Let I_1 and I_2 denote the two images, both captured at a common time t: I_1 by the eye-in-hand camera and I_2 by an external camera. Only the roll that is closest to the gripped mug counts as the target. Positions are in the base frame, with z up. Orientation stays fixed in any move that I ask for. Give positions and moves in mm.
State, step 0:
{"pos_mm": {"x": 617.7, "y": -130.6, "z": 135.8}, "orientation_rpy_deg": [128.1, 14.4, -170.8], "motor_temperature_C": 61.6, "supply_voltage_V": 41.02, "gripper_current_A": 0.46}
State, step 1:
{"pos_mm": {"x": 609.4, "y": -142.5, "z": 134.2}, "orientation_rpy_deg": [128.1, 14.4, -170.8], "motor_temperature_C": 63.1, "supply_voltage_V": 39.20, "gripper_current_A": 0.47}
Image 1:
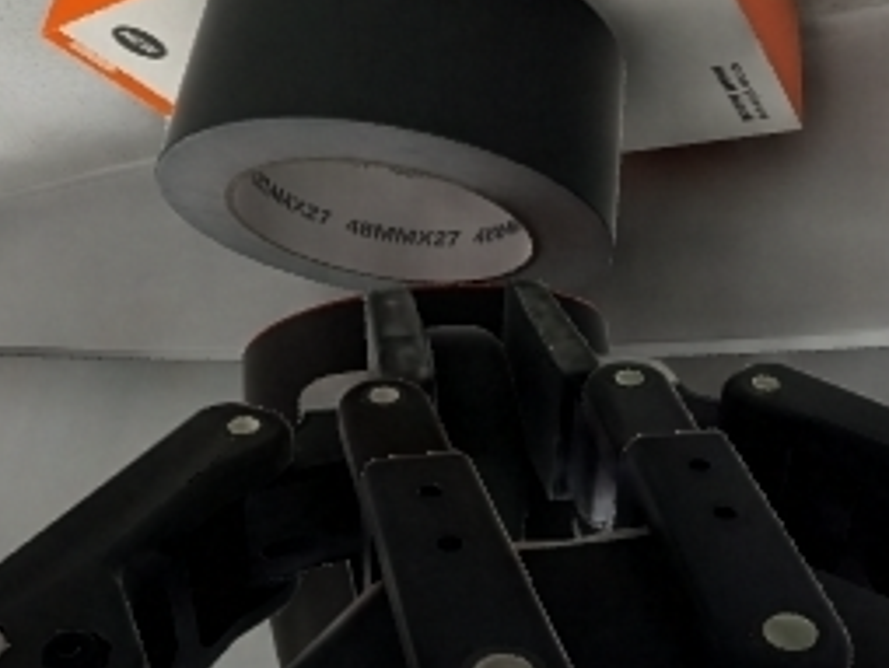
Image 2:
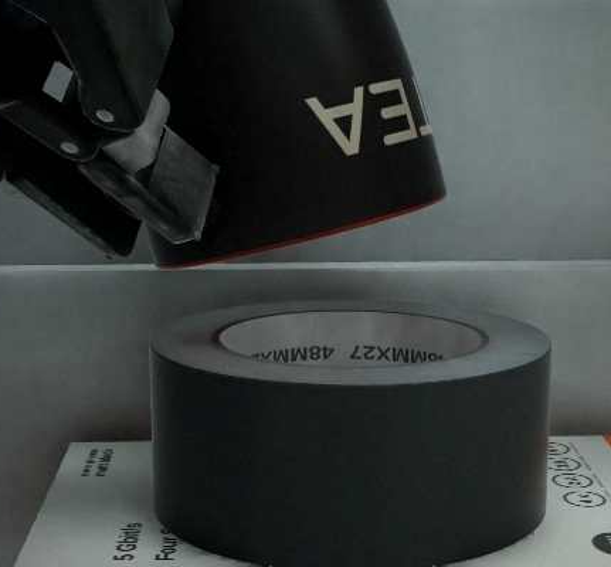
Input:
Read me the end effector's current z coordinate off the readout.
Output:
134.2

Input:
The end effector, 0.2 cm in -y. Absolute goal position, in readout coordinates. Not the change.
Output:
{"x": 609.4, "y": -144.5, "z": 134.2}

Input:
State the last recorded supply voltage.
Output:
39.20 V
